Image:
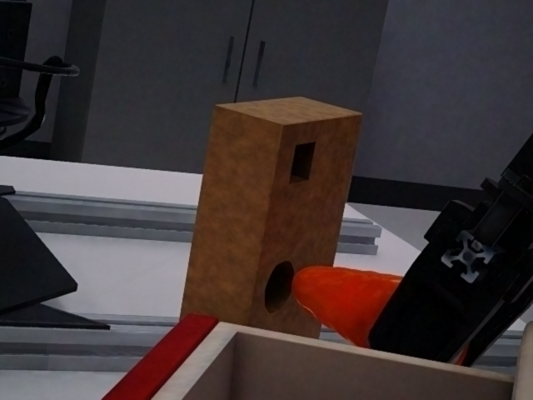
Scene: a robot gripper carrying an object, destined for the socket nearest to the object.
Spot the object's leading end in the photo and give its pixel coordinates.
(294, 280)

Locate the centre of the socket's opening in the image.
(279, 286)

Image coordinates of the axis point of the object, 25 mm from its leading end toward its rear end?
(360, 305)

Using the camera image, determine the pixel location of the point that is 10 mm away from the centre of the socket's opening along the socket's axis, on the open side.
(304, 295)

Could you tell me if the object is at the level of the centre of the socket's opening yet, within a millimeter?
no

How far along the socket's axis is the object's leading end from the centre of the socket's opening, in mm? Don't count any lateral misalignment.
8.1 mm

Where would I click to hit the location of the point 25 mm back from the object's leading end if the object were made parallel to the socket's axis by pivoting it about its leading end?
(360, 304)

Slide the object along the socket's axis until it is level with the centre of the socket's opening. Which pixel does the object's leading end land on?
(273, 272)

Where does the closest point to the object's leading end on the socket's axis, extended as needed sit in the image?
(299, 293)

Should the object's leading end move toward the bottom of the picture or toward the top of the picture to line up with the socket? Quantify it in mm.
down, 3.6 mm

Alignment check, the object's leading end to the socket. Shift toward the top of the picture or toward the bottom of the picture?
down

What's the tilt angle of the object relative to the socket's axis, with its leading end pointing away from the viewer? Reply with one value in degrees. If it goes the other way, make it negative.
-1

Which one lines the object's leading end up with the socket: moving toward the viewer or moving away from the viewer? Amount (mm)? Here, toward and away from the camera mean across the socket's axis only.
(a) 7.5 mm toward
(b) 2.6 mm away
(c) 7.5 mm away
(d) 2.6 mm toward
c

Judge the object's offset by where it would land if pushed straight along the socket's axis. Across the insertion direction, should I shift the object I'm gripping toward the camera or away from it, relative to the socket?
I should shift it away from the camera.
